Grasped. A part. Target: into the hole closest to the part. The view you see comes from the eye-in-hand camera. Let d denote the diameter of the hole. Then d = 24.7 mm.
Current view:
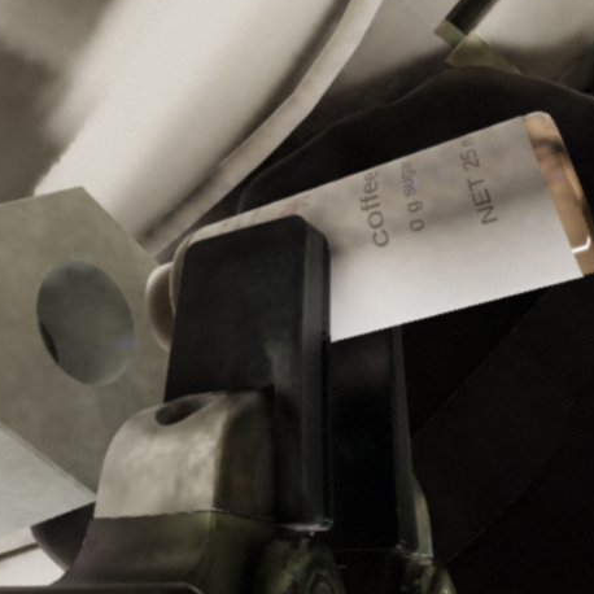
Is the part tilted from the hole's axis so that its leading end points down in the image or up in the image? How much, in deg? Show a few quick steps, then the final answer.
Leading end at [173, 309]
50 mm back along its center line: [443, 227]
If it were straight, that would be at [424, 186]
The difference has a component of 45.6 px down in the image
At about 6.73 px/mm, that's 45.6 / 6.73 = 6.8 mm
Its rear end leans asin(6.8 / 50) = 8° that way, so its leading end points up in the image
Final answer: 8° up

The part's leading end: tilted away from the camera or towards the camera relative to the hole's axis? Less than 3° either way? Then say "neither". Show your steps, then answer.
If it were straight, the part would be seen about 54° from end-on
It's seen about 56° from end-on
Its rear end leans 56 - 54 = 2° away from the camera, so its leading end points towards the camera
Final answer: neither

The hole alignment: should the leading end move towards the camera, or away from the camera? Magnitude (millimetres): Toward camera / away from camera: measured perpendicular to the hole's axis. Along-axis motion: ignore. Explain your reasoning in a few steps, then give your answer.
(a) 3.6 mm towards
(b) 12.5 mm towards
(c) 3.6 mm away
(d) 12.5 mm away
Leading end at [173, 309], hole at [89, 320]
Gap along the axis ≈ 21.3 mm
Pushed straight in, it lands at [87, 351]
Its miss has a component of 13.6 px towards the camera
Scale that way ≈ 3.83 px/mm
Offset = 13.6 / 3.83 = 3.6 mm
Final answer: c

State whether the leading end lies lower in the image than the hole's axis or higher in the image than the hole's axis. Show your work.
Leading end at [173, 309], hole at [89, 320]
Gap along the axis ≈ 21.3 mm
Pushed straight in, it lands at [87, 351]
Its miss has a component of 27.6 px down in the image
Scale that way ≈ 5.29 px/mm
Offset = 27.6 / 5.29 = 5.2 mm
Final answer: lower
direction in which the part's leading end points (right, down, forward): [-0.88, 0.34, 0.33]
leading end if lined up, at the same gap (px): [172, 277]
